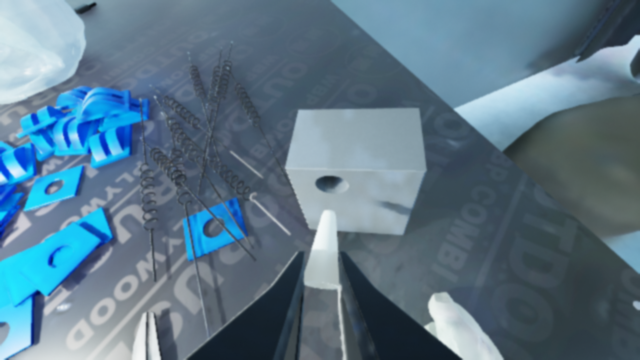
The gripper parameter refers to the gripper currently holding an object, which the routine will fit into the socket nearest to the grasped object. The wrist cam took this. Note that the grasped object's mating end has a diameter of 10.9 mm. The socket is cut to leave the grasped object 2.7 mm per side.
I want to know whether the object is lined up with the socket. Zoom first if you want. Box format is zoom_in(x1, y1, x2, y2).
zoom_in(250, 110, 440, 300)
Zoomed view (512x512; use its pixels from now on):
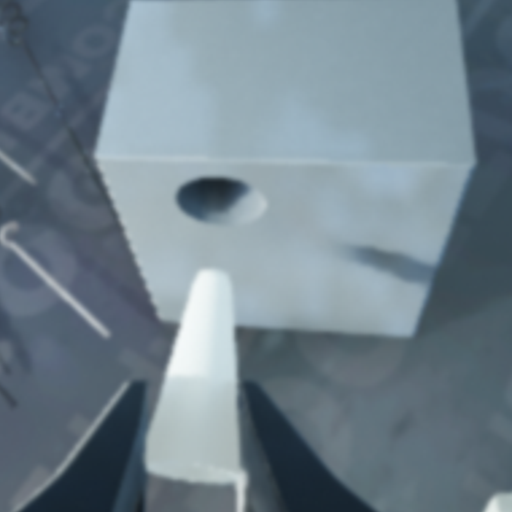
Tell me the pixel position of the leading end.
(214, 272)
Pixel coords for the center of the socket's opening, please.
(220, 202)
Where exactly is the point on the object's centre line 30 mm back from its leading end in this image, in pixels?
(193, 450)
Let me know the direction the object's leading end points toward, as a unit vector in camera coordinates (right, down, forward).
[0.12, -0.85, 0.51]
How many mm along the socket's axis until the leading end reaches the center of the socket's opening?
12.7 mm
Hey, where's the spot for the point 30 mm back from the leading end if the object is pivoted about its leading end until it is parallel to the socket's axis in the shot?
(194, 449)
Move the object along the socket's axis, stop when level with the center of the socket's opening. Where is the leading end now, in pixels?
(221, 209)
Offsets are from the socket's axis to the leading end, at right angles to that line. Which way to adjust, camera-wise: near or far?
Near.
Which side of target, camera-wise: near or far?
Far.
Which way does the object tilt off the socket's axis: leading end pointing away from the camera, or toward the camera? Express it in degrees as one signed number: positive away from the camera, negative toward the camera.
-2
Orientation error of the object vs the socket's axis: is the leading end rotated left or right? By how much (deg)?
0°
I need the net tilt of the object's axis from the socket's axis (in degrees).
2°
